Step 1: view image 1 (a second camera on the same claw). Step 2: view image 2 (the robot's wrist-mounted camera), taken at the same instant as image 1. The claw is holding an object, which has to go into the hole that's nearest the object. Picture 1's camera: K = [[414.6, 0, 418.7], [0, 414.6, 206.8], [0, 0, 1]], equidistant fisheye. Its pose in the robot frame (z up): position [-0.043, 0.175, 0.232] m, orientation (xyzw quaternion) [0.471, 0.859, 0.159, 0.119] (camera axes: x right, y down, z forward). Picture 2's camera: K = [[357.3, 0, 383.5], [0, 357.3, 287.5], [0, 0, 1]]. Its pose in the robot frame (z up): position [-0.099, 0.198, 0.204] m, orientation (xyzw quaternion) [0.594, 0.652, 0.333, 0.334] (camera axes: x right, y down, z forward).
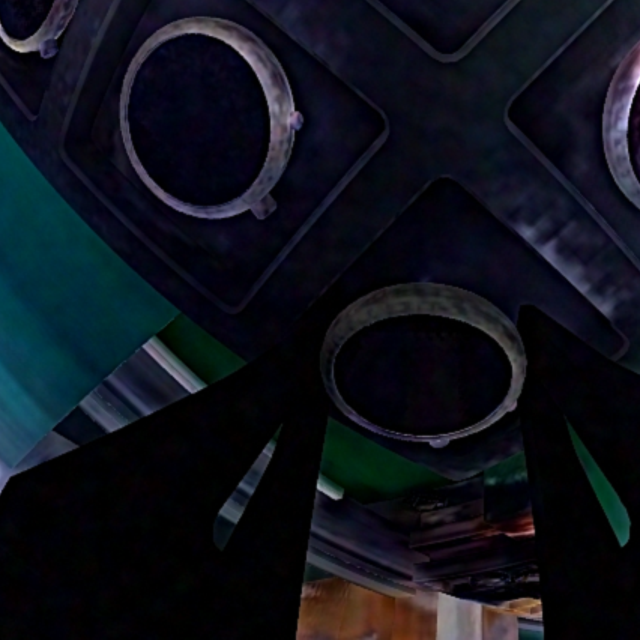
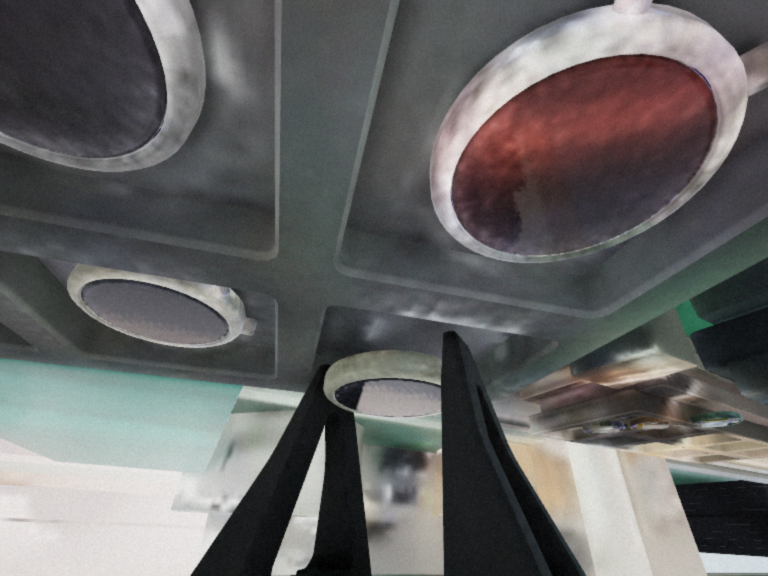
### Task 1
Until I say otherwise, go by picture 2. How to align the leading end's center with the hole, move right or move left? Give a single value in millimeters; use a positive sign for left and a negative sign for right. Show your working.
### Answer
Leading end at [394, 375], hole at [414, 366]
Gap along the axis ≈ 2.1 mm
Pushed straight in, it lands at [394, 369]
Its miss has a component of 19.4 px left
Scale that way ≈ 3.03 px/mm
Offset = 19.4 / 3.03 = 6.4 mm
Final answer: -6.4

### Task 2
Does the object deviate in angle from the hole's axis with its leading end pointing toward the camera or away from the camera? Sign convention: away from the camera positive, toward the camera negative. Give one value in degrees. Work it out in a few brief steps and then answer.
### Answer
If it were straight, the object would be seen about 70° from end-on
It's seen about 69° from end-on
Its back end leans 70 - 69 = 1° toward the camera, so its leading end points away from the camera
Final answer: 1

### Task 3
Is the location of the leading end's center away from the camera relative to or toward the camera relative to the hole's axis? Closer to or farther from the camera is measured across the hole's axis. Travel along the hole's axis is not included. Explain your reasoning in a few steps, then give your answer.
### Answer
Picture 2: leading end at [394, 375], hole at [414, 366]
Picture 1: leading end at [423, 360], hole at [454, 355]
Let g be the gap along the axis, d the offset away from picture 2's camera, and s the offset to the right in picture 2
s ≈ -6.4 mm
In picture 2 it looks 3.0 mm out along the axis: 0.93 g + 0.37 d + 0.01 s = 3.0
In picture 1 it looks -7.1 mm across the axis (right is positive): -0.48 d + 0.88 s = -7.1
Solving: g = 2.1 mm, d = 3.1 mm
Final answer: away
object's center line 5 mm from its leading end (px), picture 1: [422, 375]
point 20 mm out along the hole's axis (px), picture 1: [455, 422]
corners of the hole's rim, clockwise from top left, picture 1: [444, 167], [633, 346], [458, 458], [270, 345]
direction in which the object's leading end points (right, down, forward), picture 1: [0.04, -0.37, 0.93]
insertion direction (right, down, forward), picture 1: [0.06, -0.38, 0.92]
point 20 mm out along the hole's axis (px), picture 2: [414, 430]
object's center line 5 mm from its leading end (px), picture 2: [394, 390]
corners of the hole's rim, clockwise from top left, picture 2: [325, 303], [563, 342], [466, 402], [306, 383]
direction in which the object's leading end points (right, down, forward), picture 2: [0.03, -0.82, 0.57]
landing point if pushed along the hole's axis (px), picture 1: [423, 354]
